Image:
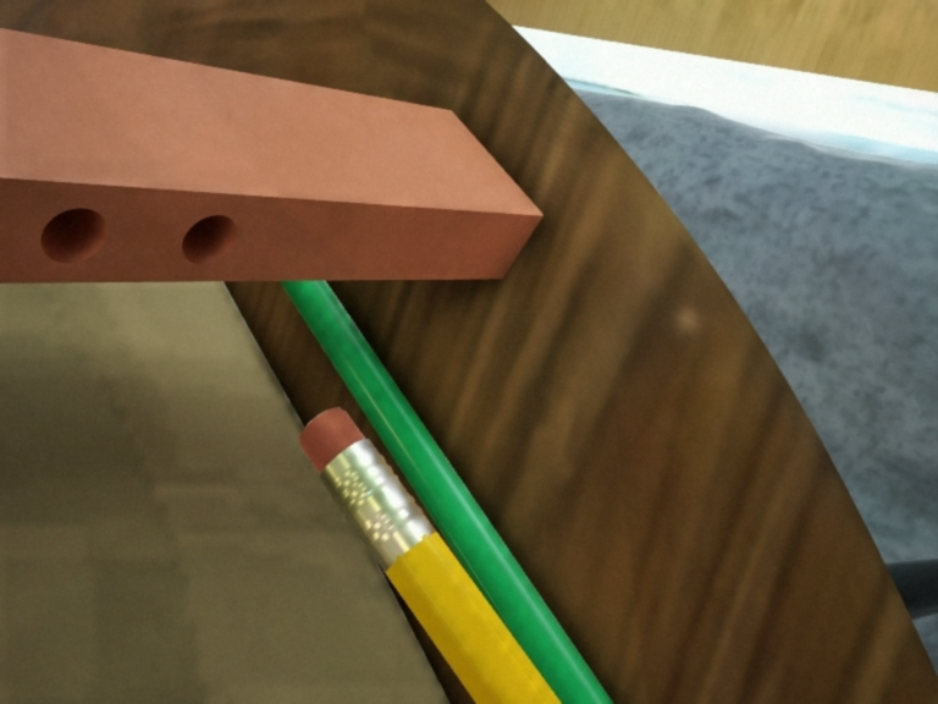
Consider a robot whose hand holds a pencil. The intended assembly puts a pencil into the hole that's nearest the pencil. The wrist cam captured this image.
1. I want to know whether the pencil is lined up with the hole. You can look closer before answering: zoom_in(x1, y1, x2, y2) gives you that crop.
zoom_in(100, 140, 640, 680)
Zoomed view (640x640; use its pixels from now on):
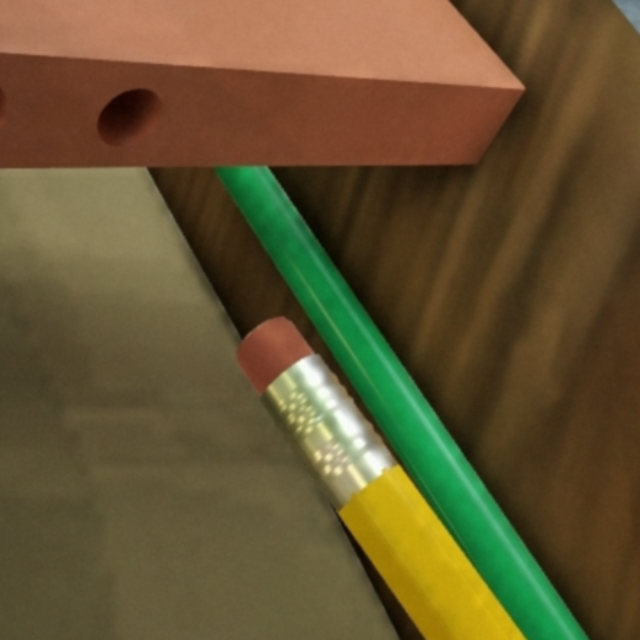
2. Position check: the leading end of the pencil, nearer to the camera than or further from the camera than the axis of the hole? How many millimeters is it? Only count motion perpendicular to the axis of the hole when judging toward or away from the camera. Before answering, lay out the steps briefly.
Leading end at (258, 333), hole at (130, 118)
Gap along the axis ≈ 32.9 mm
Pushed straight in, it lands at (132, 116)
Its miss has a component of 1.0 px nearer to the camera
Scale that way ≈ 6.28 px/mm
Offset = 1.0 / 6.28 = 0.2 mm
So: Nearer, 0.2 mm
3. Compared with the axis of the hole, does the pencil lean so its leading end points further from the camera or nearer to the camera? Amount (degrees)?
Nearer, 12 deg
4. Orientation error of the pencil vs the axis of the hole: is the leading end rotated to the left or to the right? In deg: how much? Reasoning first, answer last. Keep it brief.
Leading end at (258, 333)
30 mm back along its center line: (443, 592)
If it were straight, that would be at (413, 603)
The difference has a component of 32.4 px to the right
At about 11.71 px/mm, that's 32.4 / 11.71 = 2.8 mm
Its tail end leans asin(2.8 / 30) = 5° that way, so its leading end points to the left
So: Left, 5 deg
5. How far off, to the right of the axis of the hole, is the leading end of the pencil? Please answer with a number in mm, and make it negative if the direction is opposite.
0.3
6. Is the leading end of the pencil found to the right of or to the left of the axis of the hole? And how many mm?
Right, 0.3 mm
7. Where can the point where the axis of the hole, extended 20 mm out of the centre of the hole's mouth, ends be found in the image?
(202, 243)
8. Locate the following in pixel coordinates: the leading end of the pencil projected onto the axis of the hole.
(255, 336)
